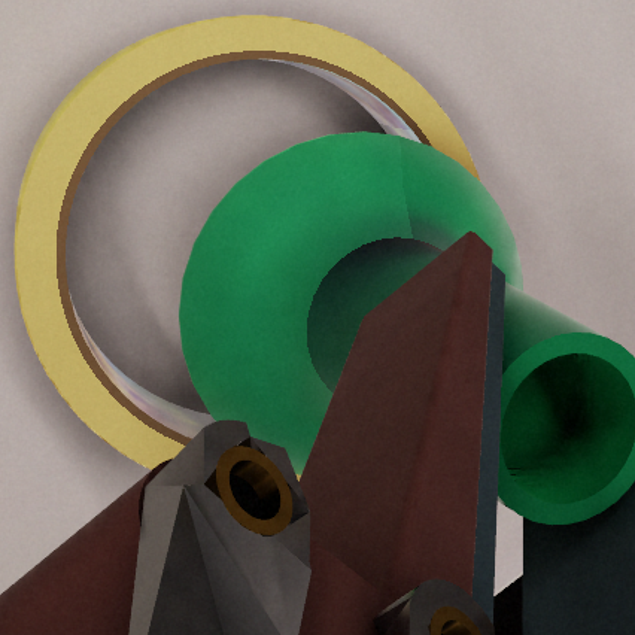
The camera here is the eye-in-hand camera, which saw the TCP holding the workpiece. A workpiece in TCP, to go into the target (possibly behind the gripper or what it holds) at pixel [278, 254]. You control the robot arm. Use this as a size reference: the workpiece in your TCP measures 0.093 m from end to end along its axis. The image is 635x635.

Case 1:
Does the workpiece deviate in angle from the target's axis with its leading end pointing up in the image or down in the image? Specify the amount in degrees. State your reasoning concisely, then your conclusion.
Leading end at (359, 304)
50 mm back along its center line: (442, 360)
If it were straight, that would be at (445, 344)
The difference has a component of 16.1 px down in the image
At about 6.42 px/mm, that's 16.1 / 6.42 = 2.5 mm
Its tail end leans asin(2.5 / 50) = 3° that way, so its leading end points up in the image
So: 3 degrees up
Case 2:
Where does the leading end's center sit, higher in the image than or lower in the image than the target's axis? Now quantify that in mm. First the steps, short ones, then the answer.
Leading end at (359, 304), target at (278, 254)
Gap along the axis ≈ 4.4 mm
Pushed straight in, it lands at (353, 302)
Its miss has a component of 50.6 px down in the image
Scale that way ≈ 4.96 px/mm
Offset = 50.6 / 4.96 = 10.2 mm
So: 10.2 mm lower
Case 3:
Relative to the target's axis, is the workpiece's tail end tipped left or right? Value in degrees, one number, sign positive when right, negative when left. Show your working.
Leading end at (359, 304)
50 mm back along its center line: (442, 360)
If it were straight, that would be at (445, 344)
The difference has a component of 3.0 px left
At about 6.06 px/mm, that's 3.0 / 6.06 = 0.5 mm
Its tail end leans asin(0.5 / 50) = 1° that way, so its leading end points right
So: -1
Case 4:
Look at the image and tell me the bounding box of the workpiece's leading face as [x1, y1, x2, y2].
[180, 133, 516, 475]
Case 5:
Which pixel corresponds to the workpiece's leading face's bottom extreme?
(357, 475)
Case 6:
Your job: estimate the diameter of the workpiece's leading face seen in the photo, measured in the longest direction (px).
351
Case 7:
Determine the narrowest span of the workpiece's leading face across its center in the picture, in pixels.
327
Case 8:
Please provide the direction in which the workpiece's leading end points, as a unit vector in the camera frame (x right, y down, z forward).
[-0.39, -0.05, 0.92]
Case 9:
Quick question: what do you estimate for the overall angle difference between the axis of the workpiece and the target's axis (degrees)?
3
